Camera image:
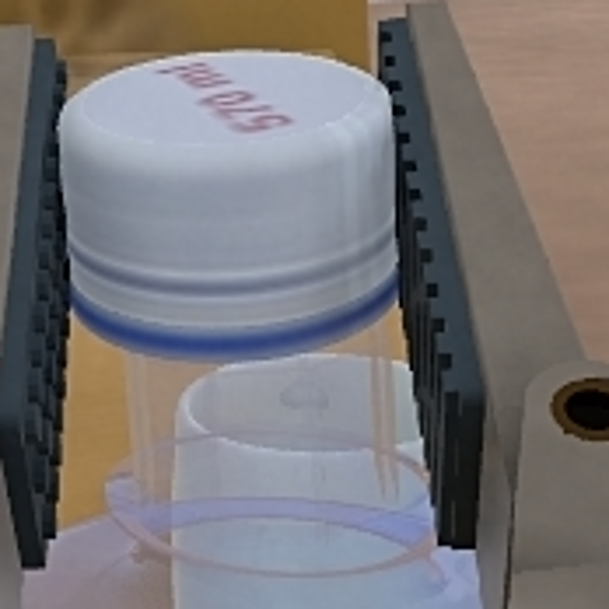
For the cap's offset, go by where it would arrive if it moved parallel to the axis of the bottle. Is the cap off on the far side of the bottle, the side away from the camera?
Yes
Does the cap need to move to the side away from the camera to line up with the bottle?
No
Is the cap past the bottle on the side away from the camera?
Yes
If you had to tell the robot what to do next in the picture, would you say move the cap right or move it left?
I'd say move it right.
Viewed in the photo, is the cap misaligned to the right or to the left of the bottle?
Left
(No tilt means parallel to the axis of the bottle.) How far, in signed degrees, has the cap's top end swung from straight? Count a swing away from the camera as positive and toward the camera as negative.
-8.0°
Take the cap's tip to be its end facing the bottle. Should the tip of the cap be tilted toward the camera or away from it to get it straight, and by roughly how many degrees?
Toward the camera, 8.0°
